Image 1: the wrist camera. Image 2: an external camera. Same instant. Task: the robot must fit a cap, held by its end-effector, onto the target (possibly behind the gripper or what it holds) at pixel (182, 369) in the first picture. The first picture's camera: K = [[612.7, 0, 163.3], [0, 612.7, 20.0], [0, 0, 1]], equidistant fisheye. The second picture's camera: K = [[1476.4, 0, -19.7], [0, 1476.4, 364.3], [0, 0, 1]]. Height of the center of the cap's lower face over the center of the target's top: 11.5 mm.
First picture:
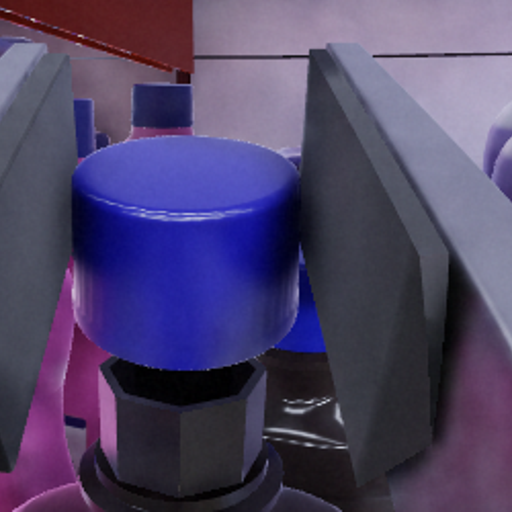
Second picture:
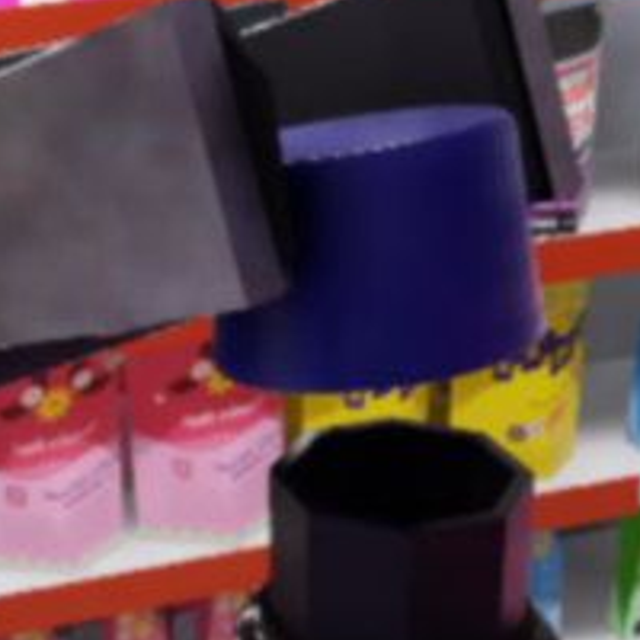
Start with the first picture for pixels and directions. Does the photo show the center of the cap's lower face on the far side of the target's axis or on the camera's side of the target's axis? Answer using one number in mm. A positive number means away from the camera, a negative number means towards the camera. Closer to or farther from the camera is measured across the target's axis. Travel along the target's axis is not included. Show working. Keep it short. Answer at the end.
The first picture: bottom at (185, 303), target at (182, 369)
The second picture: bottom at (376, 345), target at (400, 471)
Let g be the gap along the axis, d the offset away from the first picture's camera, and s the offset to the right in the first picture
s ≈ 0.3 mm
In the first picture it looks 8.7 mm out along the axis: 0.88 g + 0.48 d = 8.7
In the second picture it looks 11.1 mm out along the axis: 0.89 g - 0.29 d - 0.35 s = 11.1
Solving: g = 11.6 mm, d = -3.1 mm
Final answer: -3.1
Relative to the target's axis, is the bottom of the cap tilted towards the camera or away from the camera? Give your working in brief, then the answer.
Bottom at (185, 303)
10 mm back along its center line: (186, 235)
If it were straight, that would be at (186, 230)
The difference has a component of 4.1 px towards the camera
At about 2.19 px/mm, that's 4.1 / 2.19 = 1.9 mm
Its rear end leans asin(1.9 / 10) = 11° that way, so its bottom points away from the camera
Final answer: Away
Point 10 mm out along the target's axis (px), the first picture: (183, 305)
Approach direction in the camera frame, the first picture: [0.00, 1.00, -0.07]
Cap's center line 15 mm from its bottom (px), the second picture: (355, 179)
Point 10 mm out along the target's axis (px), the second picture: (404, 370)
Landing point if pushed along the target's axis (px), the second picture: (373, 461)
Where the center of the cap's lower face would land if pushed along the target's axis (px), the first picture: (184, 379)
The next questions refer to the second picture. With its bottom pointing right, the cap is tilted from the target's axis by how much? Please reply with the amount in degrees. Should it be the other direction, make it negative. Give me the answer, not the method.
+8
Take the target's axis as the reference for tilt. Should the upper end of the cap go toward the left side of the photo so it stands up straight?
No
